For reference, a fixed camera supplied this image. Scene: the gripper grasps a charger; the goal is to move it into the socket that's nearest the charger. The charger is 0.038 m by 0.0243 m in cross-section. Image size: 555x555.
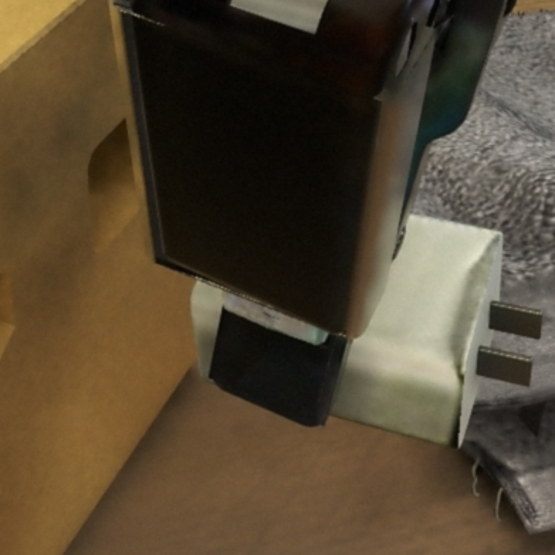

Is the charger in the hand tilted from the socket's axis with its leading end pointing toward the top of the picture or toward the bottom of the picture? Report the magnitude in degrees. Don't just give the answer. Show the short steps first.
Leading end at [225, 280]
50 mm back along its center line: [492, 338]
If it were straight, that would be at [486, 367]
The difference has a component of 29.4 px toward the top of the picture
At about 5.75 px/mm, that's 29.4 / 5.75 = 5.1 mm
Its back end leans asin(5.1 / 50) = 6° that way, so its leading end points toward the bottom of the picture
=> down, 6°
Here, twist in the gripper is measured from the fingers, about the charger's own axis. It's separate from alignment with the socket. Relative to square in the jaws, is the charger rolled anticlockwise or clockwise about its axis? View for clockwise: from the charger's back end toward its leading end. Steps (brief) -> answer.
Across its leading end, its midline runs from [222, 229] to [229, 328]
Square in the fingers, that would run from [223, 228] to [228, 329]
So it's rolled about 2° anticlockwise
=> anticlockwise
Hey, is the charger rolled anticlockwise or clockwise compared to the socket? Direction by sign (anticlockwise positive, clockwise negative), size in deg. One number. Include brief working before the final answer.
Across its leading end, its midline runs from [222, 229] to [229, 328]
Matched to the socket, that would run from [222, 229] to [229, 327]
So it's rolled about 1° clockwise
=> -1
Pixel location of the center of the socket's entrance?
[140, 157]
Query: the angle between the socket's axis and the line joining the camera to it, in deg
67°
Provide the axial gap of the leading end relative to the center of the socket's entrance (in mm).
24.7 mm
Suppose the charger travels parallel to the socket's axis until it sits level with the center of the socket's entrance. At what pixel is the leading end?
[113, 242]
